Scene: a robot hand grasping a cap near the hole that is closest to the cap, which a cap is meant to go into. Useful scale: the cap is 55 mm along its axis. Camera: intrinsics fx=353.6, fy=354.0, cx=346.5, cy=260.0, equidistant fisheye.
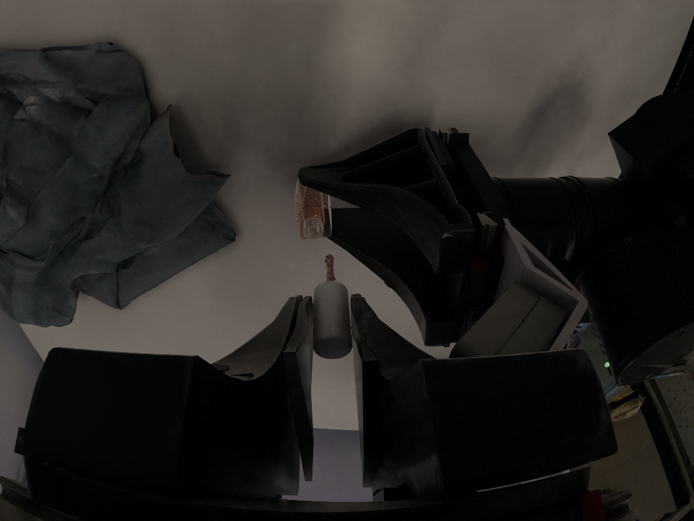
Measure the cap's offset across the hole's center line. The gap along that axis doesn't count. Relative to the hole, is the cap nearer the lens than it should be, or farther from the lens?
Nearer
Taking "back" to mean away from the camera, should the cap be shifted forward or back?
back
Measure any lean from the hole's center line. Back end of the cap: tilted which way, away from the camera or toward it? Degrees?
Toward the camera, 2°
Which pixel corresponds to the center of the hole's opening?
(313, 234)
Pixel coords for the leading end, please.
(329, 256)
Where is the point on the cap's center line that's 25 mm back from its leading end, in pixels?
(330, 293)
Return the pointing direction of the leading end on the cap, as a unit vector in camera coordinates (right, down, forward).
[-0.06, -0.64, 0.76]
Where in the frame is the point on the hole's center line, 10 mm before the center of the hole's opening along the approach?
(312, 245)
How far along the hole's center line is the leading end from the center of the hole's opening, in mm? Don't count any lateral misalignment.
28 mm
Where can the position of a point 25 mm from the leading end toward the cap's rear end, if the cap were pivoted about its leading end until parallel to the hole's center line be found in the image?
(329, 294)
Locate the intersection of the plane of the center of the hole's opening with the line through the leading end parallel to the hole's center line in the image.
(329, 222)
